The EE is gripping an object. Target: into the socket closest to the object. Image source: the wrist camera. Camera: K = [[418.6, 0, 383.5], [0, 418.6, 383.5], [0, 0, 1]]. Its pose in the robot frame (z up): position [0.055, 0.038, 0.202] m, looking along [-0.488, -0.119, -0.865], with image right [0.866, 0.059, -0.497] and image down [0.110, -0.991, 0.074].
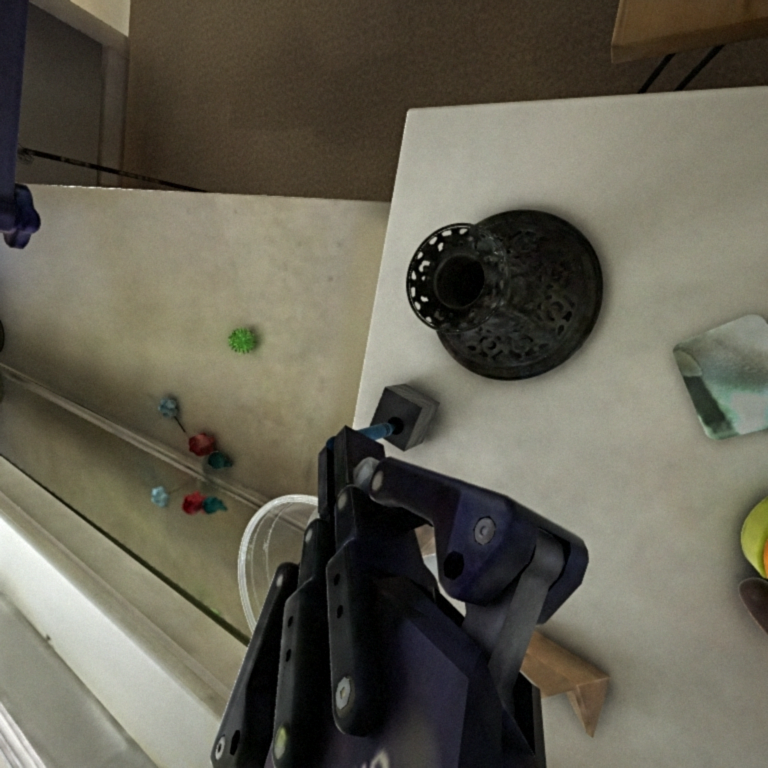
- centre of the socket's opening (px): [395, 425]
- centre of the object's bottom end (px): [392, 427]
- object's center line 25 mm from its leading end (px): [378, 431]
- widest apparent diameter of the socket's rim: 19 px
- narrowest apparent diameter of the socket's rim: 16 px
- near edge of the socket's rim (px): [403, 423]
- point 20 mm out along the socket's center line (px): [378, 431]
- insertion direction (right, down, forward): [0.50, -0.07, 0.86]
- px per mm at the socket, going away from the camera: 1.4
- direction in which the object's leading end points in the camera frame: [0.33, 0.00, 0.94]
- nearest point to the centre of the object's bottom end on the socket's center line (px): [394, 425]
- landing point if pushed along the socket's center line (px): [393, 427]

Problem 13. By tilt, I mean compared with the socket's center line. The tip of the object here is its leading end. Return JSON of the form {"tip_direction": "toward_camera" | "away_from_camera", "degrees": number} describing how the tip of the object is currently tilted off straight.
{"tip_direction": "away_from_camera", "degrees": 11.3}

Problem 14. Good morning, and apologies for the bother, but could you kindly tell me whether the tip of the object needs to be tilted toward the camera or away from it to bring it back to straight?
Toward

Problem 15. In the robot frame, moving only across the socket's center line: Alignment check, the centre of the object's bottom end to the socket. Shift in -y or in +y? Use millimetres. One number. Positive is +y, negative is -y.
1

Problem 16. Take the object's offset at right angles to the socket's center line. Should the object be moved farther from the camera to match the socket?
No

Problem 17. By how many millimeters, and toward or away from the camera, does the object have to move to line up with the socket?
2 mm toward the camera.

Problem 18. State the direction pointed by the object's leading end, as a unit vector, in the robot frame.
[-0.17, -0.09, -0.98]

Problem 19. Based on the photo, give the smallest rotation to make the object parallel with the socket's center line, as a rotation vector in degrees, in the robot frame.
[5, -10, 0]

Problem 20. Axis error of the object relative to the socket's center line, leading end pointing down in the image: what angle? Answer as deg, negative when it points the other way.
0.5

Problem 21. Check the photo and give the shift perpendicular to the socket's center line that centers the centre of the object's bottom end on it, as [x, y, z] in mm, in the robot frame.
[1.4, 1.1, 0.0]
